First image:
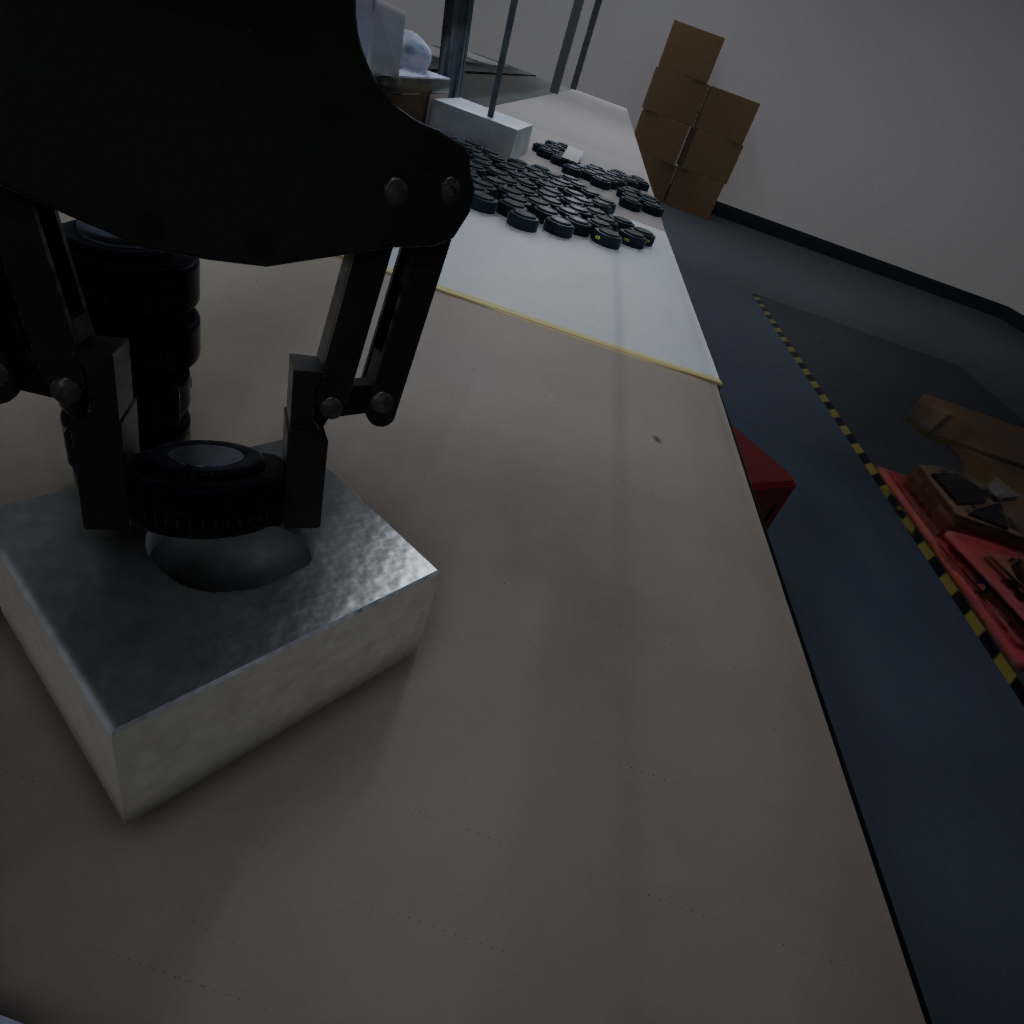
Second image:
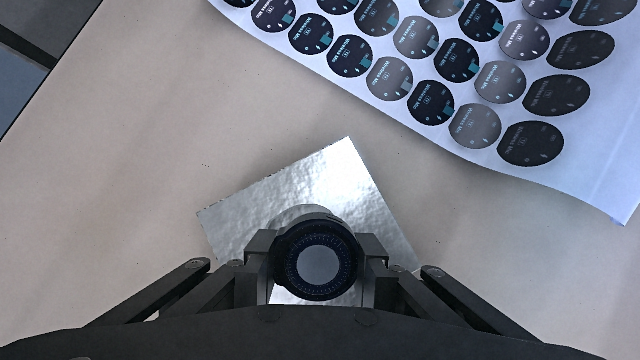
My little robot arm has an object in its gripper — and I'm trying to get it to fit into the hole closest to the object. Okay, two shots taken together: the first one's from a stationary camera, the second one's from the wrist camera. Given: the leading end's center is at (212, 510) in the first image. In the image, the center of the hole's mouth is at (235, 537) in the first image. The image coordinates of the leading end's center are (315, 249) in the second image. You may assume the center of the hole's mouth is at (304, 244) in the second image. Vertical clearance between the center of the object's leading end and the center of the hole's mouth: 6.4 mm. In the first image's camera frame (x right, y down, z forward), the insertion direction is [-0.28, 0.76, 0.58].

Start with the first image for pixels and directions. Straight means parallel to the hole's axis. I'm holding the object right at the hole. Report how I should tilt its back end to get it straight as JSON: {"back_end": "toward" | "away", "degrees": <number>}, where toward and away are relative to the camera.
{"back_end": "toward", "degrees": 17}
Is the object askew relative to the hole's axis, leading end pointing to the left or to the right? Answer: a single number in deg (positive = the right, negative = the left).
+1
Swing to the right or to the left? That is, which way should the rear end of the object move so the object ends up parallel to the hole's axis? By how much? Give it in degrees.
right, 1°
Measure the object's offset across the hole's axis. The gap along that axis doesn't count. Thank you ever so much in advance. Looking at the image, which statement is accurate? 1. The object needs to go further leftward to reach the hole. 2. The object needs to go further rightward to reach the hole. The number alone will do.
2
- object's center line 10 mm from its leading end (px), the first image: (212, 465)
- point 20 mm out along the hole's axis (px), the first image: (237, 462)
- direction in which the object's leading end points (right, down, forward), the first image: [-0.16, 0.92, 0.36]
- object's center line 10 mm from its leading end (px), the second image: (315, 262)
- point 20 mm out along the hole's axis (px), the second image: (300, 249)
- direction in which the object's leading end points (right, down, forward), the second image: [-0.01, -0.15, 0.99]
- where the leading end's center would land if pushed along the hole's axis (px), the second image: (315, 248)
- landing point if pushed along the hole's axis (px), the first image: (212, 533)
